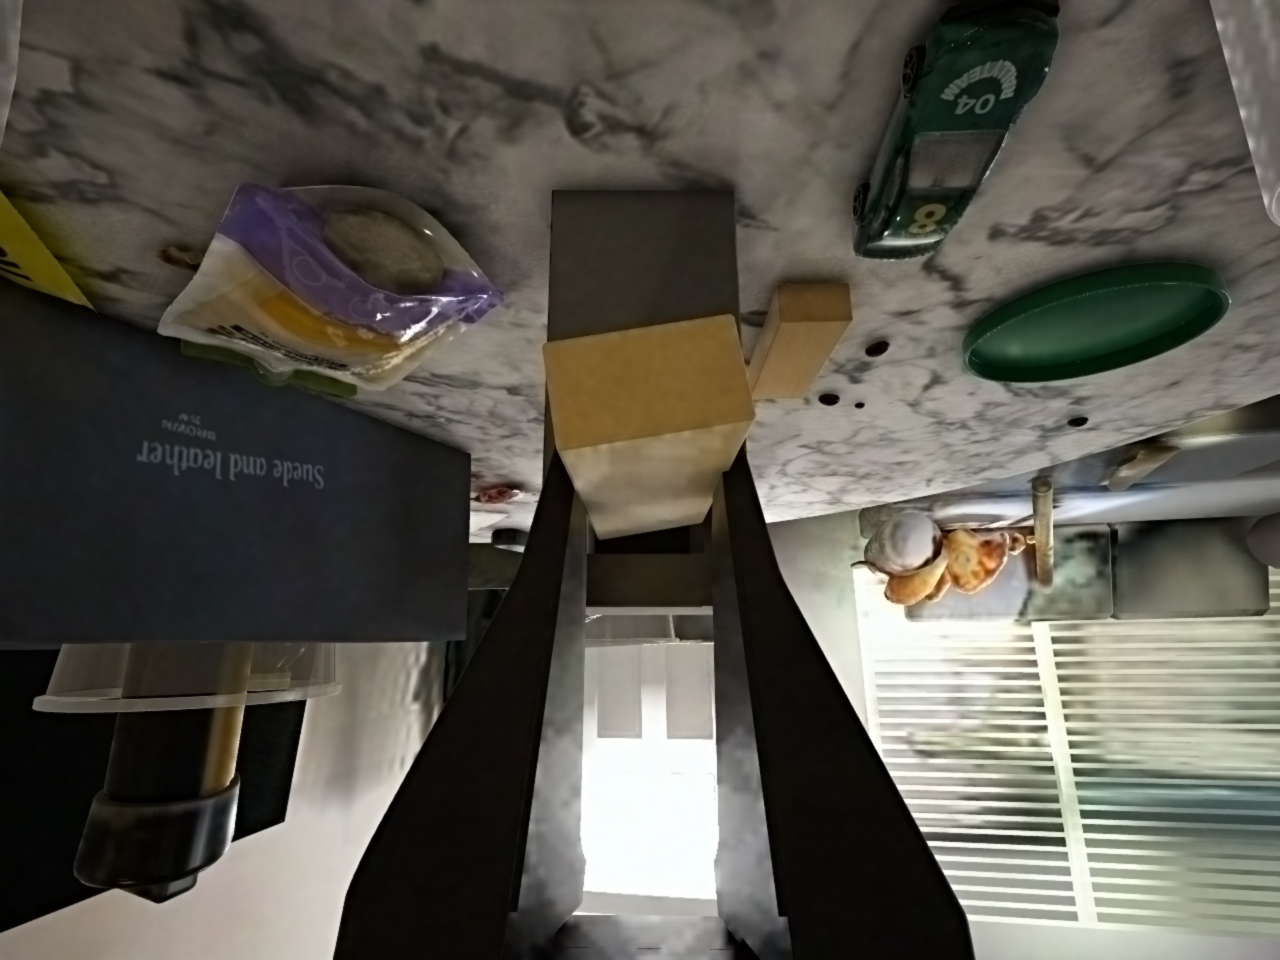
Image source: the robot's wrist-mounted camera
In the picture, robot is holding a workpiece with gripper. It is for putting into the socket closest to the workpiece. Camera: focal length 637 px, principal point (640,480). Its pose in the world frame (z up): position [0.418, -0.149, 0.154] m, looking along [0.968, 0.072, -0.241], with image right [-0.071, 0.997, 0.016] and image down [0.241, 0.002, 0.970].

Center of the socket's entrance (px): (644,516)
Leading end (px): (645,501)
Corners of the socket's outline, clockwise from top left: (586,480), (702,480), (704,553), (585,553)
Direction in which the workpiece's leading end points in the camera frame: [0.01, 0.24, 0.97]
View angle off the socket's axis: 11 deg

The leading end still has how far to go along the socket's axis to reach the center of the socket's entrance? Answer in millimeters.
Hard to tell from nearly end-on: about 0 to 10 mm. A look from the side would settle it.
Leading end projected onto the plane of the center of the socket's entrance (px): (645,504)

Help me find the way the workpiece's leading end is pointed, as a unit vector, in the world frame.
[1.00, 0.08, 0.00]

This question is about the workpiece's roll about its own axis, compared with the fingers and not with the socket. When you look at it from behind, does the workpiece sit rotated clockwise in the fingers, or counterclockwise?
counterclockwise

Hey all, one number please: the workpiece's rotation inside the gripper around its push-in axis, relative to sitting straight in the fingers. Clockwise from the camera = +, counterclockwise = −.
-10°

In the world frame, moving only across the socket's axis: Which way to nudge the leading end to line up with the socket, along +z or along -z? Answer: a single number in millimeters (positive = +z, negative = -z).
+3.1

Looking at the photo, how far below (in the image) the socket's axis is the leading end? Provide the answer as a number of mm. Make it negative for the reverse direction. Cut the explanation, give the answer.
-3.1

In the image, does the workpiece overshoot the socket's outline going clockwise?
No.

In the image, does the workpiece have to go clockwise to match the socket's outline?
Yes.

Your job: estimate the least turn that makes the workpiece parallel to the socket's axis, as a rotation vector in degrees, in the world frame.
[0, 0, -1]

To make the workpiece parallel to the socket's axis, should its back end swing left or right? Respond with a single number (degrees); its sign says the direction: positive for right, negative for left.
+1

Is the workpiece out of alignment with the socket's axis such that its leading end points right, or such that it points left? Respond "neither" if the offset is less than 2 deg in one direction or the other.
neither
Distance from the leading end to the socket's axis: 3.1 mm
